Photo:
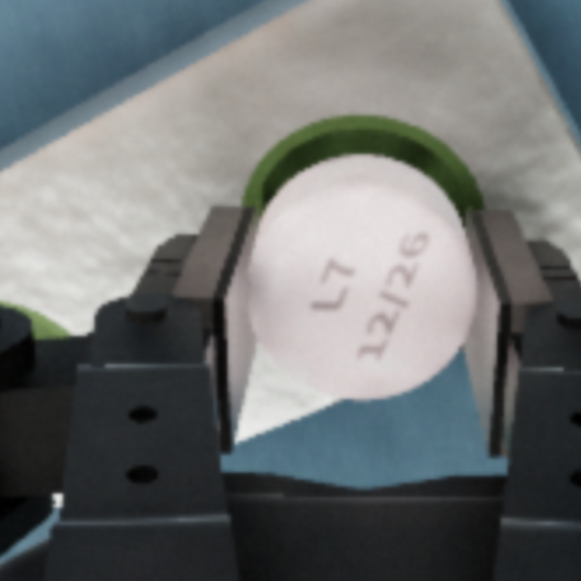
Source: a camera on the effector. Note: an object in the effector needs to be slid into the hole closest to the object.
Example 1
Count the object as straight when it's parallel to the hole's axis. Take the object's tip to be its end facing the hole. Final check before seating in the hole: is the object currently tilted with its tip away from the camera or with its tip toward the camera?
It is tilted with its tip 13° away from the camera.
